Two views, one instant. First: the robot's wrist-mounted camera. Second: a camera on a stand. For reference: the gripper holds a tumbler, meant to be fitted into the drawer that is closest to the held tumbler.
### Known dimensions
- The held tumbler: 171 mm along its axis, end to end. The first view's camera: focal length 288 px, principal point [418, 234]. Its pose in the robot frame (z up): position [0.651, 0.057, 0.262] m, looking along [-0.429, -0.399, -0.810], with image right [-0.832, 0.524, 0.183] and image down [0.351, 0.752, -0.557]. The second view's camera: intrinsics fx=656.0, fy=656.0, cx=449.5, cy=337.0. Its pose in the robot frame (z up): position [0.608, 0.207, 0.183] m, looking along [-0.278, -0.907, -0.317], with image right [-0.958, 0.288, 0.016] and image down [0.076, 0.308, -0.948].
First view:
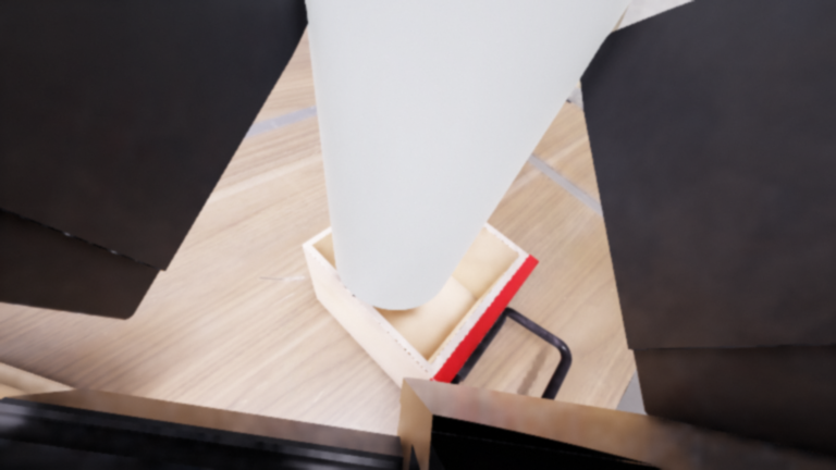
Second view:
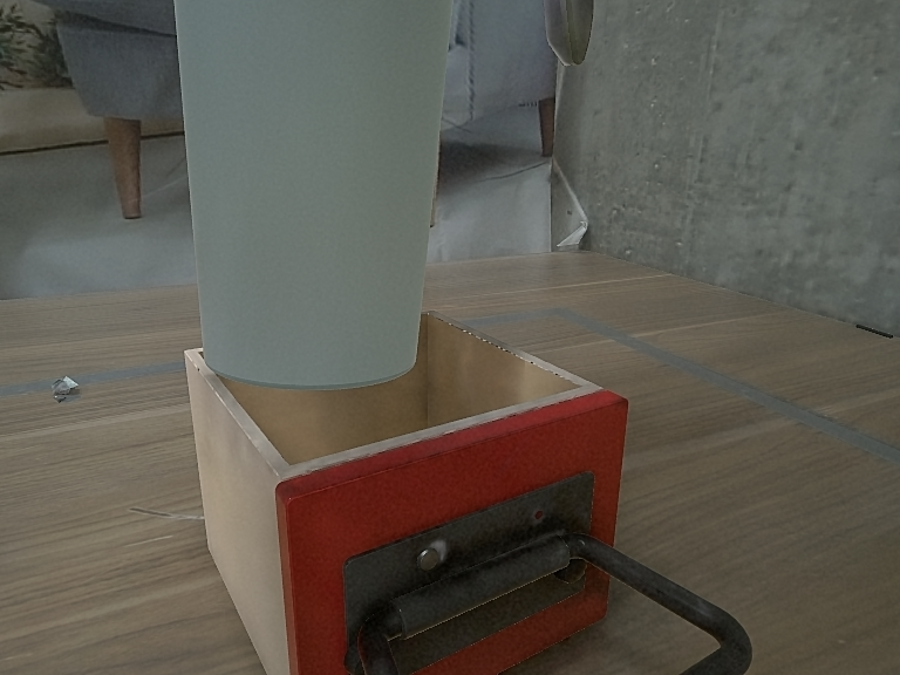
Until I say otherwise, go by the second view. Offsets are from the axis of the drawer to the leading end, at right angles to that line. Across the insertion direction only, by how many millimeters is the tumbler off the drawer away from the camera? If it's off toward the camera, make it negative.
-2.2 mm
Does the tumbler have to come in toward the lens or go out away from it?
out
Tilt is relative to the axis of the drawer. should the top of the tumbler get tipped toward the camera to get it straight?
yes
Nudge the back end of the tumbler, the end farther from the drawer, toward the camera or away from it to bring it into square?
Toward the camera
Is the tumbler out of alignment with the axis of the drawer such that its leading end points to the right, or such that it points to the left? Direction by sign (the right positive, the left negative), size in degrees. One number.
-3.4
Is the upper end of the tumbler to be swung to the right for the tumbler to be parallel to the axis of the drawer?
no
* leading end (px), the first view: [393, 258]
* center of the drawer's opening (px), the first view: [422, 250]
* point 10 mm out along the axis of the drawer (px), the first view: [425, 242]
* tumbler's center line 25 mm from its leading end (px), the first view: [399, 233]
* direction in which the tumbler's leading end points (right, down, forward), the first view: [-0.20, 0.63, 0.75]
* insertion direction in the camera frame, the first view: [-0.18, 0.56, 0.81]
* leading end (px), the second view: [313, 359]
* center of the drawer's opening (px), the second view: [378, 368]
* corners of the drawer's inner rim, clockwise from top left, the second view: [196, 351], [428, 313], [583, 388], [289, 467]
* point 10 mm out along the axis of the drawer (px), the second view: [377, 342]
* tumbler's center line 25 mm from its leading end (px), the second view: [314, 289]
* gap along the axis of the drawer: 5.3 mm
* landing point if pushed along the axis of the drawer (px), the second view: [314, 373]
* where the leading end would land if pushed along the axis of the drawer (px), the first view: [392, 262]
